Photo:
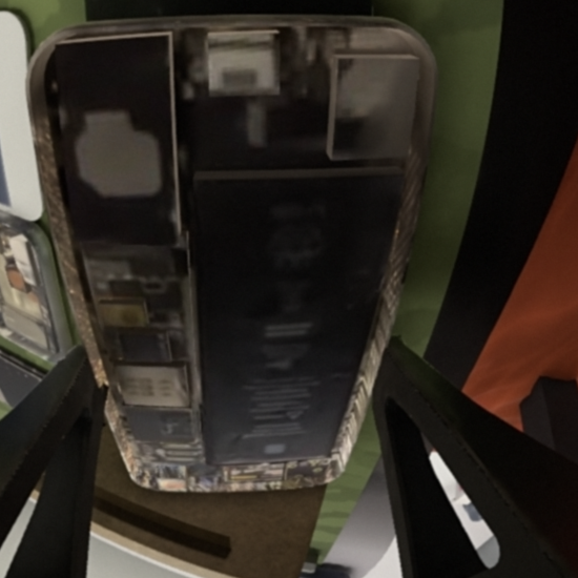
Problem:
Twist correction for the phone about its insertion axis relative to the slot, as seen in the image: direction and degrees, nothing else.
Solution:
clockwise 21°

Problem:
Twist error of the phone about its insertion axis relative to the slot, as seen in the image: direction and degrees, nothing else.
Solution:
counterclockwise 21°

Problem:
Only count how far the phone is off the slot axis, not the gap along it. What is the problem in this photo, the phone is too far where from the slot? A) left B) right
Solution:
B

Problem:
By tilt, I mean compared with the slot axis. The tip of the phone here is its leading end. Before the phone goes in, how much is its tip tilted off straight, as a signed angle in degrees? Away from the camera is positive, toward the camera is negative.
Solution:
+2°

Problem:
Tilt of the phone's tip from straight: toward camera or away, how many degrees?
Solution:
Away, 2°

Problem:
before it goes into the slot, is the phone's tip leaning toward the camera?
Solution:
no

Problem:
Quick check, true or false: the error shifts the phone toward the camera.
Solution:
False

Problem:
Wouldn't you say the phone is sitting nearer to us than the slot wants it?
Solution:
No
